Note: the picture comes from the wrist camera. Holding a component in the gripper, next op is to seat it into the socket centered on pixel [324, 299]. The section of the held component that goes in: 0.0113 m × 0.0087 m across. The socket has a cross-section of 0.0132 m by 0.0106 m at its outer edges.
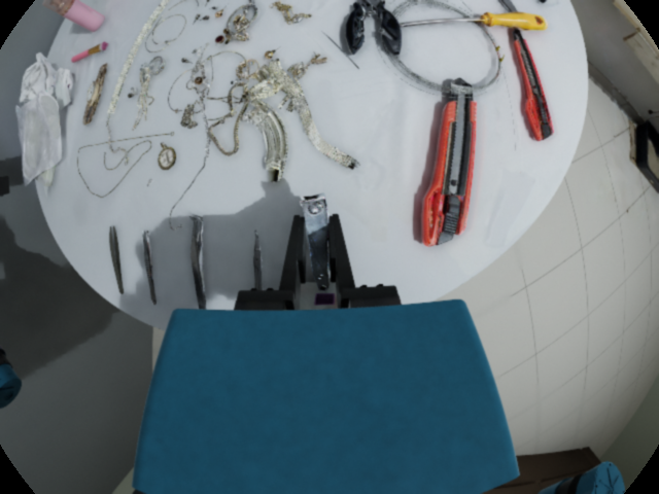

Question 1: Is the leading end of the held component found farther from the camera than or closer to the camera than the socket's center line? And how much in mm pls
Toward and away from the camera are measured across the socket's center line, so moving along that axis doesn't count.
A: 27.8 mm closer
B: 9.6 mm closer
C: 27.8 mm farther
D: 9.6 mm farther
D
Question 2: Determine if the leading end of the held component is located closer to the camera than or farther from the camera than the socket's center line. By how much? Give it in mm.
9.6 mm farther
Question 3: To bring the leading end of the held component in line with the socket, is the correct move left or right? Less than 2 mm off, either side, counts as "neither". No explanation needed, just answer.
neither
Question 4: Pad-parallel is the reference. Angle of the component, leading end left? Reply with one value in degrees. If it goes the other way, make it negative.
-2
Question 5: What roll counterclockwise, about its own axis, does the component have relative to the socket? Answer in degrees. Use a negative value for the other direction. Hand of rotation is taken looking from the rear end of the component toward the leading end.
6
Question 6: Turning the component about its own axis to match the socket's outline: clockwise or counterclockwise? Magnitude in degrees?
6° clockwise
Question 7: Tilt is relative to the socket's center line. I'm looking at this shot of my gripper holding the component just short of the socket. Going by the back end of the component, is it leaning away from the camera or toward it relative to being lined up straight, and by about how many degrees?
Away from the camera, 7°
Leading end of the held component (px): (323, 289)
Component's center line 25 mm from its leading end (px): (320, 262)
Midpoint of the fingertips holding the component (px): (316, 228)
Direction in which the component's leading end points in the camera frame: [0.06, 0.87, 0.49]
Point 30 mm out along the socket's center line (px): (321, 270)
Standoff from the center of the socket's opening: 1.0 mm
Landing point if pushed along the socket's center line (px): (323, 290)
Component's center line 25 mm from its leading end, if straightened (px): (320, 265)
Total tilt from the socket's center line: 7°
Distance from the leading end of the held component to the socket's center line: 9.6 mm
